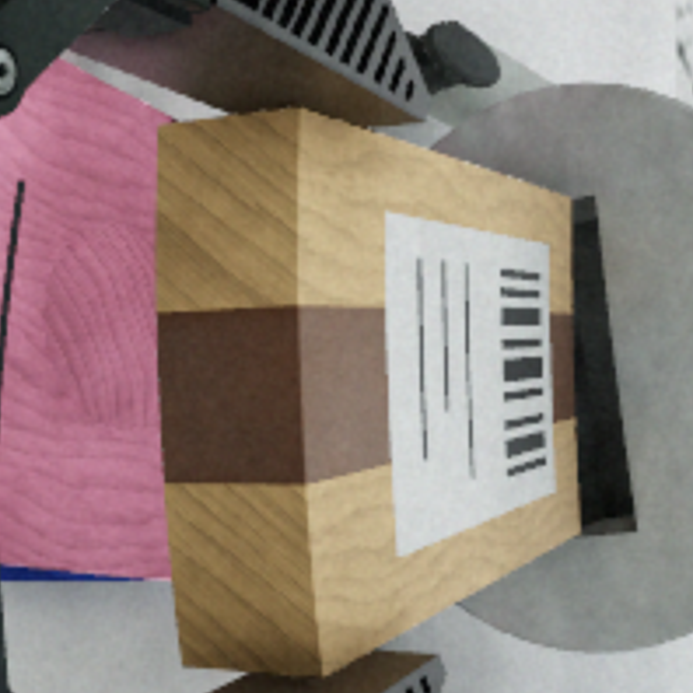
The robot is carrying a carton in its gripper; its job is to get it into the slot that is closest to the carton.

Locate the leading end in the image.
(523, 367)
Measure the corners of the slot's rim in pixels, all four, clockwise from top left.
(501, 213), (595, 194), (638, 532), (542, 540)
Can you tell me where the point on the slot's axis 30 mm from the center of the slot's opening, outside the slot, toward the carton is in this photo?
(506, 374)
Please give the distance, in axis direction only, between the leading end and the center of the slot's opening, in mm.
4.7 mm
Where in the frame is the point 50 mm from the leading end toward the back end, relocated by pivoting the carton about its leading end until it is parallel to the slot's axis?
(411, 375)
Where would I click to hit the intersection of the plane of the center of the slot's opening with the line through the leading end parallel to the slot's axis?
(532, 366)
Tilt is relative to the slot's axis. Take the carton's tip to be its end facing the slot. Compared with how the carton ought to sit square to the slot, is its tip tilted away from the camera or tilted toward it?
Away from the camera
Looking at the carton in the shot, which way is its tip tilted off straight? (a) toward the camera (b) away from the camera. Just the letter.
b
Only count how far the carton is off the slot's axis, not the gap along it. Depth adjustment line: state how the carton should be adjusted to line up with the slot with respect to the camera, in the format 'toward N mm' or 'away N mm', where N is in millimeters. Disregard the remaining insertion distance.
toward 9.7 mm
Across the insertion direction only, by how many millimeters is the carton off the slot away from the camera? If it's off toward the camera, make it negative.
+9.7 mm
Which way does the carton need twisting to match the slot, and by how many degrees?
Counterclockwise, 6°
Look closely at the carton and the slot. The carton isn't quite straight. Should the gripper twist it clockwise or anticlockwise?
anticlockwise
